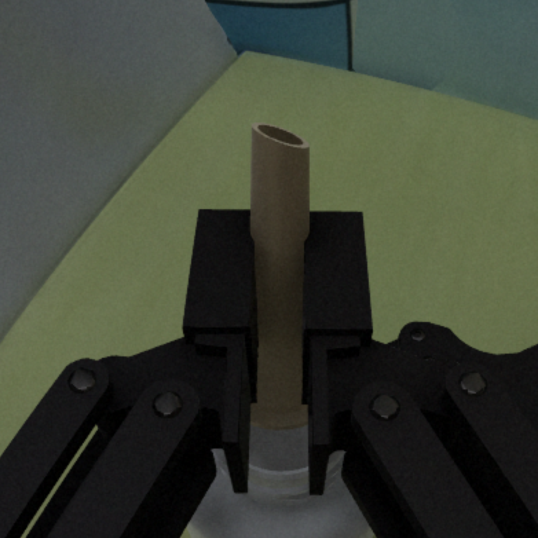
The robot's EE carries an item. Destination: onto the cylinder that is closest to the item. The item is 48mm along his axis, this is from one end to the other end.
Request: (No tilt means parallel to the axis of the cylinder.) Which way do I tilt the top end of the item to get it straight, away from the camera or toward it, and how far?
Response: Toward the camera, 2 degrees
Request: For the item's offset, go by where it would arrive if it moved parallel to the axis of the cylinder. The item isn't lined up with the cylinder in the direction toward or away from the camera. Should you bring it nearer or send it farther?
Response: Nearer
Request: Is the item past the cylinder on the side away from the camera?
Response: Yes
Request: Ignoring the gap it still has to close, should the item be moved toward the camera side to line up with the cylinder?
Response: Yes
